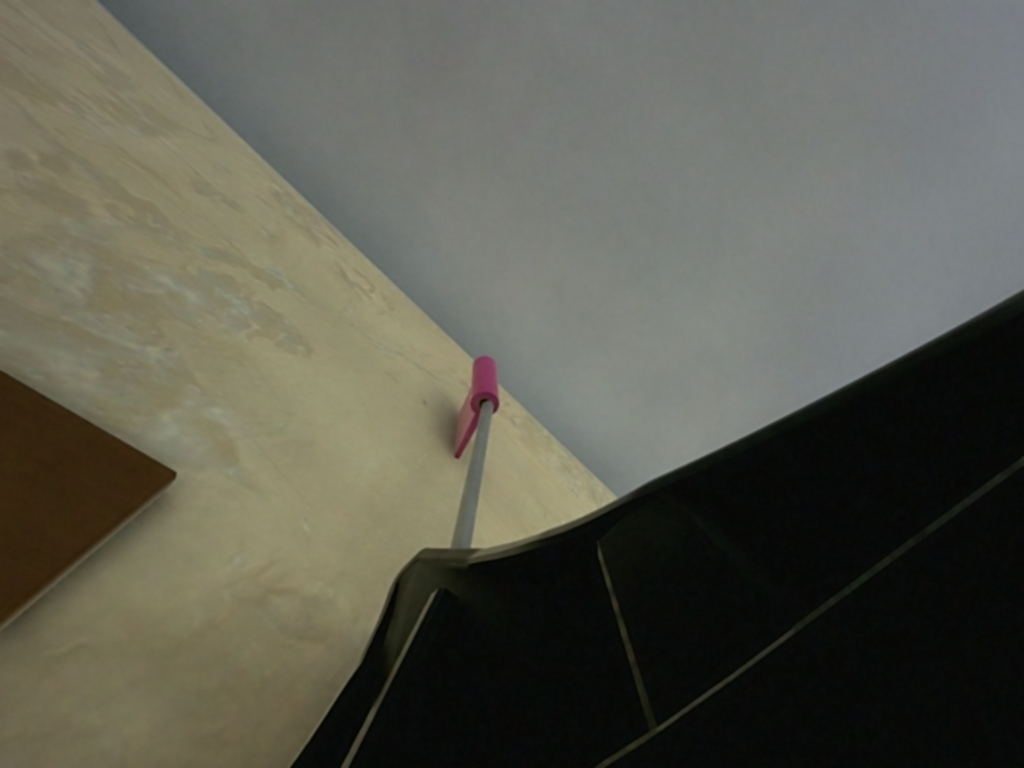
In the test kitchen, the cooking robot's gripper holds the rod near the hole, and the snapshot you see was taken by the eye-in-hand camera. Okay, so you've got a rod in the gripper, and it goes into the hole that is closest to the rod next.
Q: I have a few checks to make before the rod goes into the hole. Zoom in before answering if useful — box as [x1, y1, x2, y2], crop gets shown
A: [430, 360, 530, 460]
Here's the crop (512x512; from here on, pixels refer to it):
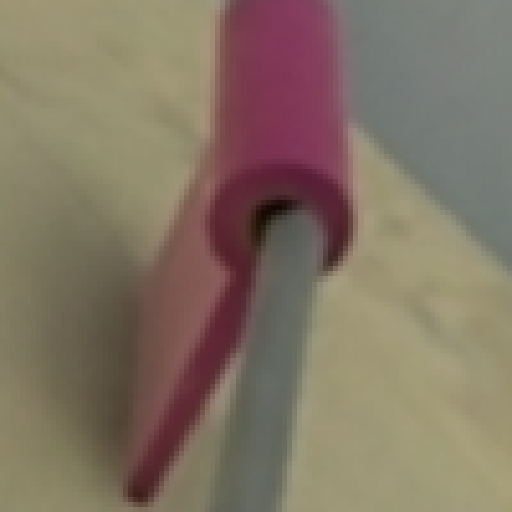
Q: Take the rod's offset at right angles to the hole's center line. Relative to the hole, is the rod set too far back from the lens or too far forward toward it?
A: Too far forward toward the lens, 3 mm.
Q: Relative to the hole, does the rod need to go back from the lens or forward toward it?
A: Back from the lens, 3 mm.
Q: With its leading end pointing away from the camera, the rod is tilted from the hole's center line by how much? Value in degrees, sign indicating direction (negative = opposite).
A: 6
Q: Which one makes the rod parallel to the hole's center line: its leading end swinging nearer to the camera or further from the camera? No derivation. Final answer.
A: nearer
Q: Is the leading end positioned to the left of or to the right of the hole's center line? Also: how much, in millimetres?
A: 2 mm right
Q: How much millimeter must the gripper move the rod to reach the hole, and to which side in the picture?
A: 2 mm to the left
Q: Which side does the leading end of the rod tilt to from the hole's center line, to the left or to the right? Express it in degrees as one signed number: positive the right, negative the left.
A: 5
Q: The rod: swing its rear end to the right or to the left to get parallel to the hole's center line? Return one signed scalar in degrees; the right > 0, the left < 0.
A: 5
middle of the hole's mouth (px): x=280, y=227
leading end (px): x=300, y=215
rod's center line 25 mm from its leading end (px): x=280, y=318
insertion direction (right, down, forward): [-0.07, -0.46, 0.88]
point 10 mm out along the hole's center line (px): x=281, y=273
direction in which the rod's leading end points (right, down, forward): [0.02, -0.38, 0.93]
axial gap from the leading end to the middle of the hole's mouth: 2 mm
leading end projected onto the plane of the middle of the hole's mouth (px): x=299, y=204
